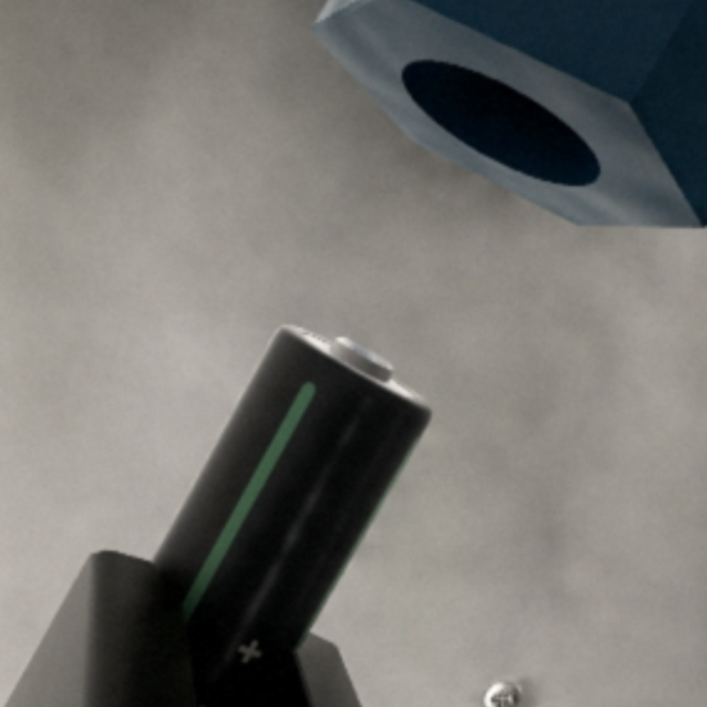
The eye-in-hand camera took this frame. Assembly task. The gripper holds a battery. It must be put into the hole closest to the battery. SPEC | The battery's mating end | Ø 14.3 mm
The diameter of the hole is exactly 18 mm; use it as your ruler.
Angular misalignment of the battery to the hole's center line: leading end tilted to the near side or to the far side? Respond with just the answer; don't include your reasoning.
near side
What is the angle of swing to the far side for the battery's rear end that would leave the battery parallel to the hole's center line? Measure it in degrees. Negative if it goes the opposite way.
-9
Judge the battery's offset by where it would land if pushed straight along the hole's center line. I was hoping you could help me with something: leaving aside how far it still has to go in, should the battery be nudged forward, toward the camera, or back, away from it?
back
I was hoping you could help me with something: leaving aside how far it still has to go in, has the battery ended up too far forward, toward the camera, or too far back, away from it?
forward
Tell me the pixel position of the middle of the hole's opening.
[498, 125]
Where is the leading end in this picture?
[366, 350]
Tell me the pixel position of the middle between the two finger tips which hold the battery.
[164, 688]
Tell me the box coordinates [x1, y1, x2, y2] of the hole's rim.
[401, 60, 600, 186]
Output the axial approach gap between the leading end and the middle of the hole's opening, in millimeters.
21.3
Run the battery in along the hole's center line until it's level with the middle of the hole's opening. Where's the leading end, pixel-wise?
[503, 121]
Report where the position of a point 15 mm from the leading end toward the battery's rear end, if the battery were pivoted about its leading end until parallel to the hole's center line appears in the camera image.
[269, 513]
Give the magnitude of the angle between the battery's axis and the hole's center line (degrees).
9
